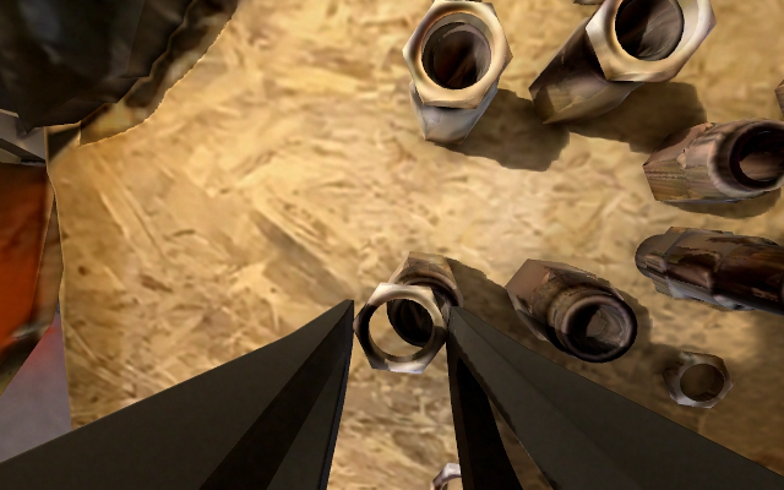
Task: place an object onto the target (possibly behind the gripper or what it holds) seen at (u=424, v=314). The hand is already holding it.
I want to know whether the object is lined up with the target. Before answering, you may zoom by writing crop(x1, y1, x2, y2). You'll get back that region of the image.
crop(300, 210, 510, 420)
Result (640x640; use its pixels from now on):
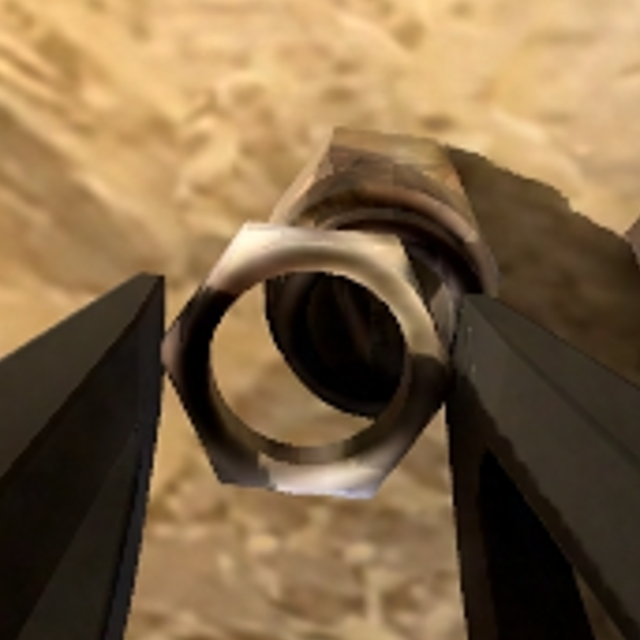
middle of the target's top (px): (380, 320)
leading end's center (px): (308, 353)
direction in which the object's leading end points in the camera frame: [0.00, -0.10, 0.99]
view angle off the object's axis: 21 deg
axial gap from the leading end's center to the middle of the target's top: 2.8 mm
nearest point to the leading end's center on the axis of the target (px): (381, 330)
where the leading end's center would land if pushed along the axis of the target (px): (310, 343)
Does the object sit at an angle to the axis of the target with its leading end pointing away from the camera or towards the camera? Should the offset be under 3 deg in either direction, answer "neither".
neither
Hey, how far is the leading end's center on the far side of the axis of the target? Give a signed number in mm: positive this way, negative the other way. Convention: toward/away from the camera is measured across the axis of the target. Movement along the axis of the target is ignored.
3.0
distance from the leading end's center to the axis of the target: 7.6 mm
